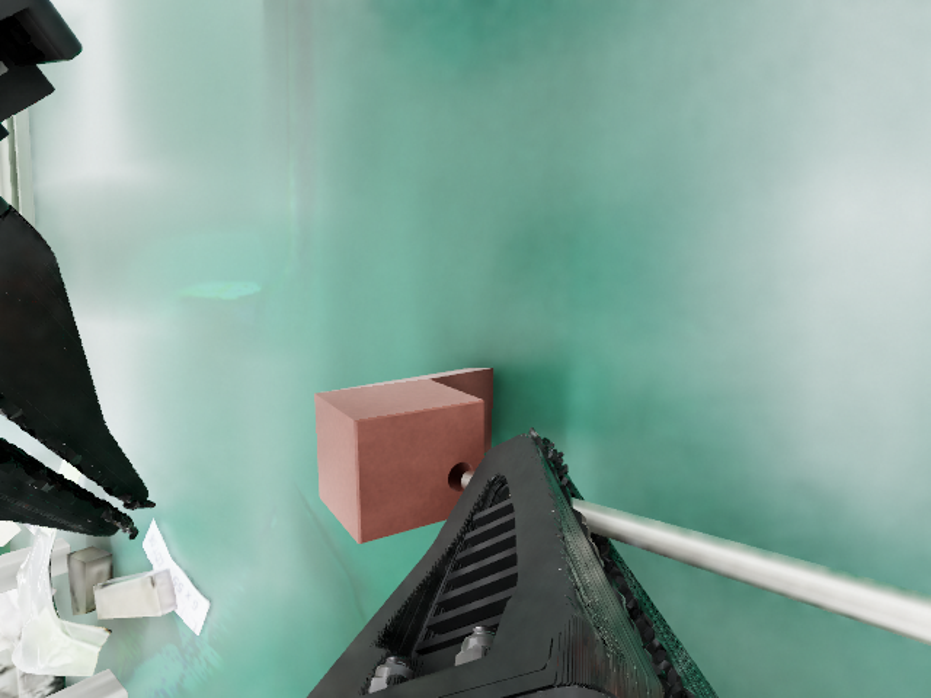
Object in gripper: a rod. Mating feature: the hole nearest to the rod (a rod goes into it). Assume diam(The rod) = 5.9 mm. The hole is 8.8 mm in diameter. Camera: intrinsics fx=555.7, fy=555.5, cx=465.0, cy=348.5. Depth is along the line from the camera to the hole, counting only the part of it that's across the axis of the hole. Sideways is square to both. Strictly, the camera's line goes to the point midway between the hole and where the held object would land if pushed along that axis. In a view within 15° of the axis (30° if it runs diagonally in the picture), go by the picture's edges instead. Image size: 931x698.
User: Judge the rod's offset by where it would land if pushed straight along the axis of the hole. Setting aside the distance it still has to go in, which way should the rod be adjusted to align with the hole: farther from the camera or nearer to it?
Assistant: Nearer

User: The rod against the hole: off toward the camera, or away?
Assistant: away

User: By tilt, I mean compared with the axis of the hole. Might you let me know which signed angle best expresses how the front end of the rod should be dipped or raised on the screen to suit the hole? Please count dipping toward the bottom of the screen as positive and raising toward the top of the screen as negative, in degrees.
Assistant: -8°
